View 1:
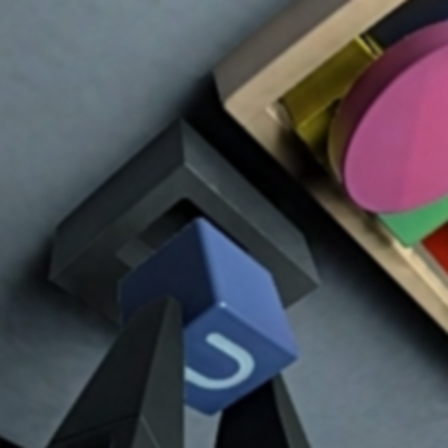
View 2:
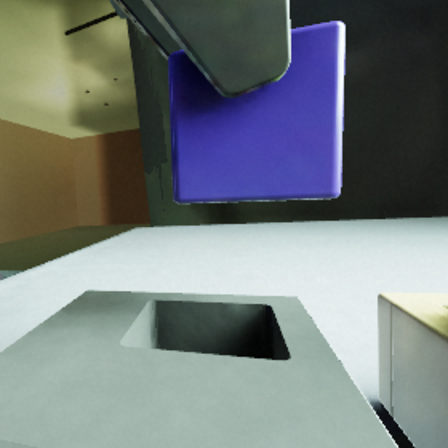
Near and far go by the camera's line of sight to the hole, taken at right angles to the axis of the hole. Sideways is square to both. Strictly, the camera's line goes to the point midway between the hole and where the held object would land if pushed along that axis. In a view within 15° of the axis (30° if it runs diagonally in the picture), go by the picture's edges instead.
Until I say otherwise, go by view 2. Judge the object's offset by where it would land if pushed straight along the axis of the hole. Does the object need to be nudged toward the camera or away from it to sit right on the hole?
Toward it
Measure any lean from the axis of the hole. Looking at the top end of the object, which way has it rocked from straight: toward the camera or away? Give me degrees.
Toward the camera, 3°
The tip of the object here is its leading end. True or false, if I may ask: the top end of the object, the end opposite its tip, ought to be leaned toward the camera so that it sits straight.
False
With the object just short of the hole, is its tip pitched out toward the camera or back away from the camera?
Back away from the camera
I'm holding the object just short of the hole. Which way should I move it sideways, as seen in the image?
Left.
